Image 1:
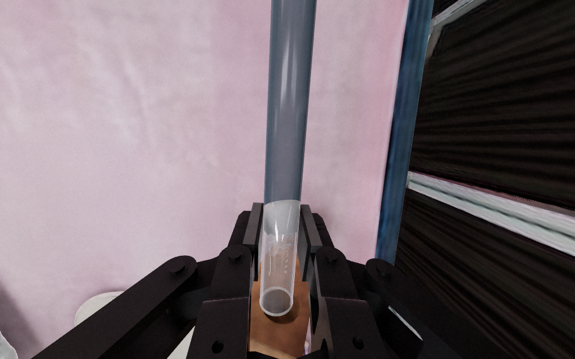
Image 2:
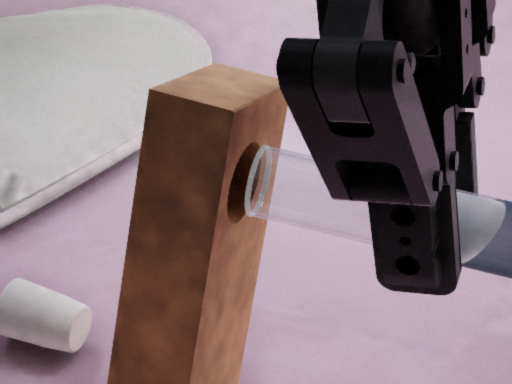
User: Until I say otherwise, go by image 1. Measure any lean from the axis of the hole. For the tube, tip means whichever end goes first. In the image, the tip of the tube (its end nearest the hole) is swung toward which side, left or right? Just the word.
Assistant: right
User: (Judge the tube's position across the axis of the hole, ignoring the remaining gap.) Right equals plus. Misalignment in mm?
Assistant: -3.3 mm
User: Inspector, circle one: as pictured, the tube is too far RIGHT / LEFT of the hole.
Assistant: Left
